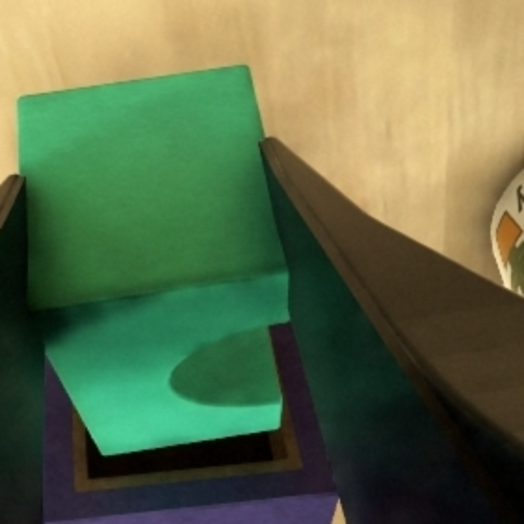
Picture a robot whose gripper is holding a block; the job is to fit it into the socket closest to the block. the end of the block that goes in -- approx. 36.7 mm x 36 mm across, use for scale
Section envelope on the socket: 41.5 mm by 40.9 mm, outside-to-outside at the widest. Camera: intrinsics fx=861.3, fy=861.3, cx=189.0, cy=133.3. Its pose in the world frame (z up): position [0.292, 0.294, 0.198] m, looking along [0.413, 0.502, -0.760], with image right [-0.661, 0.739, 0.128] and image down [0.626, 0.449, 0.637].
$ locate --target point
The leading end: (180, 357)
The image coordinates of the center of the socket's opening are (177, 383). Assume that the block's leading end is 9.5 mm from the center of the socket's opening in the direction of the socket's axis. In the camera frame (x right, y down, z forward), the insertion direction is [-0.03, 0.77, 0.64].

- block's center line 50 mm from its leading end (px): (160, 253)
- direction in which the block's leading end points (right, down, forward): [0.06, 0.56, 0.82]
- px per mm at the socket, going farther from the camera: 3.9
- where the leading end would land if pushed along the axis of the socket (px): (178, 383)
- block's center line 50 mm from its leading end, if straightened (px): (187, 188)

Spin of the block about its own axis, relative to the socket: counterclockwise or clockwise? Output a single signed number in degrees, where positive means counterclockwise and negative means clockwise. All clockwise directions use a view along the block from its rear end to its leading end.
0

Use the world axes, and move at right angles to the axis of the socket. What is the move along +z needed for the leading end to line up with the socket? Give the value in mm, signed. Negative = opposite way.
-0.2

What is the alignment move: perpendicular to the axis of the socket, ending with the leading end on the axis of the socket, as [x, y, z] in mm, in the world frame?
[0.2, -0.2, -0.2]

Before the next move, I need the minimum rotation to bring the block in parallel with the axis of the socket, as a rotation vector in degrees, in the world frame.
[10, -12, -7]

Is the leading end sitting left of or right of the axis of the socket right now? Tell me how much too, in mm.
right, 0.3 mm

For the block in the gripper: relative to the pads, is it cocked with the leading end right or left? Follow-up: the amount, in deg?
left, 1°

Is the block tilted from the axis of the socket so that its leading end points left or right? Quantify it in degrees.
right, 5°

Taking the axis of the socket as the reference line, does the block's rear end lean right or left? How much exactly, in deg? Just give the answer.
left, 5°

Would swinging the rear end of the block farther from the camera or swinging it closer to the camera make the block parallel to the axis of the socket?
farther

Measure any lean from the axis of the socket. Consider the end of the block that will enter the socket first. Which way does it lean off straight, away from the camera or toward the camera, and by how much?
Away from the camera, 16°

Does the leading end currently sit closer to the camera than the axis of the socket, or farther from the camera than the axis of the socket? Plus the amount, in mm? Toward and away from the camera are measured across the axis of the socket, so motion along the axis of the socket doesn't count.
closer, 0.2 mm

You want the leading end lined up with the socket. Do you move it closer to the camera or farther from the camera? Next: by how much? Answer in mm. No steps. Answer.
farther, 0.2 mm
